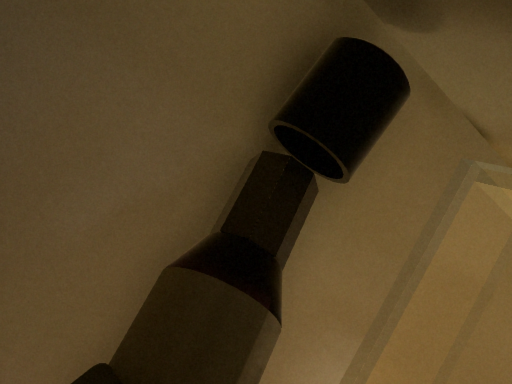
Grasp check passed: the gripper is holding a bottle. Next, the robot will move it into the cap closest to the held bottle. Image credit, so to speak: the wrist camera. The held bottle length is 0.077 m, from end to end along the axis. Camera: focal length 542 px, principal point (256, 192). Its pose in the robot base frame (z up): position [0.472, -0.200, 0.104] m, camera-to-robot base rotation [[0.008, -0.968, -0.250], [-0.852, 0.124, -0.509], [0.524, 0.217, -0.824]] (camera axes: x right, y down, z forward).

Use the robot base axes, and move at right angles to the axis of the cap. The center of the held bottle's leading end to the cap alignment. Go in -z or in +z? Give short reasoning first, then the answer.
Move right ≈ 1.2 mm, along [-0.57, -0.59, 0.57]
Move away from the camera ≈ -4.8 mm, along [-0.40, -0.41, -0.82]
z: 1.2 × 0.57 + -4.8 × -0.82 = 4.6 mm
Final answer: +z
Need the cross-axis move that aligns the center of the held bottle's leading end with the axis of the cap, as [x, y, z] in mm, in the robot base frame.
[1.2, 1.2, 4.6]
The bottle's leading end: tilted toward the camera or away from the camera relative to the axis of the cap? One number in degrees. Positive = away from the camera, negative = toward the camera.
18
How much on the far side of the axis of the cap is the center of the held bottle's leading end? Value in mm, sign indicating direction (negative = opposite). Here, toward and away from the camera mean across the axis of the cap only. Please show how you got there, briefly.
Leading end at (284, 175), cap at (308, 152)
Gap along the axis ≈ 6.0 mm
Pushed straight in, it lands at (299, 154)
Its miss has a component of 6.3 px away from the camera
Scale that way ≈ 1.33 px/mm
Offset = 6.3 / 1.33 = 4.7 mm
Final answer: 4.7
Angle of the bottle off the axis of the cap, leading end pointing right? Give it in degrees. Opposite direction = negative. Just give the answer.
-9
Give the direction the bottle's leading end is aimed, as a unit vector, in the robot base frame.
[0.64, -0.68, -0.34]
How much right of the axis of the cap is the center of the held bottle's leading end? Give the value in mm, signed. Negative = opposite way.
-1.2
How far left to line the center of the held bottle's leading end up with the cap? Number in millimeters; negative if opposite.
-1.2
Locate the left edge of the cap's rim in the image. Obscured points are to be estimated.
(274, 127)
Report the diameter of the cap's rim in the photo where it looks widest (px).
83 px
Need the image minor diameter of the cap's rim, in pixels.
25 px
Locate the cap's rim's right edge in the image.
(342, 178)
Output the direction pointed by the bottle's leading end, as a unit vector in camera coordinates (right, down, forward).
[0.41, -0.78, 0.47]
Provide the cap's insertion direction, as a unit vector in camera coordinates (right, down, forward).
[0.59, -0.78, 0.18]
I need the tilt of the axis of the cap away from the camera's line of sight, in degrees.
73°
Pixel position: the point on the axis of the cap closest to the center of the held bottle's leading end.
(291, 174)
